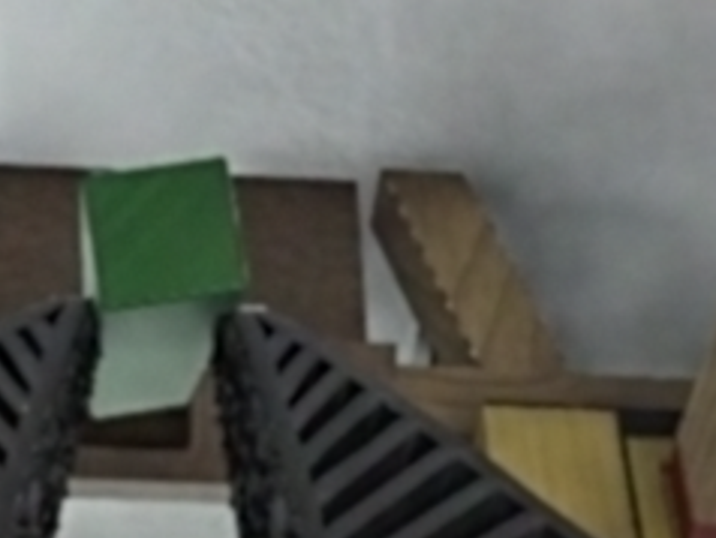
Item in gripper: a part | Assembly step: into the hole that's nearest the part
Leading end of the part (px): (138, 396)
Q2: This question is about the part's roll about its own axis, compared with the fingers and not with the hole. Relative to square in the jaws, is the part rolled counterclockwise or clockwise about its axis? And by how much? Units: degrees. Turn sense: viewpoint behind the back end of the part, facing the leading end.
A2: 12° counterclockwise
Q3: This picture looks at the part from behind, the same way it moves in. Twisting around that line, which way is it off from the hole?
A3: Counterclockwise.
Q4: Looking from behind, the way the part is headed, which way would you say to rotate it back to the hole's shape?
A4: Clockwise.
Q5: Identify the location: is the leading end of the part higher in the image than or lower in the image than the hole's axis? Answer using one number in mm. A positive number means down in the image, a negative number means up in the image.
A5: 2.3
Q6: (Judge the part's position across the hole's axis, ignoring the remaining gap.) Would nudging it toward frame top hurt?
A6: No
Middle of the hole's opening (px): (133, 414)
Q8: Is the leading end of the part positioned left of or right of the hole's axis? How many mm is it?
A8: 0.1 mm left
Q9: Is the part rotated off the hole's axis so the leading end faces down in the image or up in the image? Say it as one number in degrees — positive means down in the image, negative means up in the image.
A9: 0
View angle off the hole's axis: 8°
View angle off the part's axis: 8°
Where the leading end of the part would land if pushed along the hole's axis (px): (132, 434)
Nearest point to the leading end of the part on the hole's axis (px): (140, 374)
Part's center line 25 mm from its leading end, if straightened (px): (145, 357)
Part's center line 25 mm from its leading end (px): (144, 356)
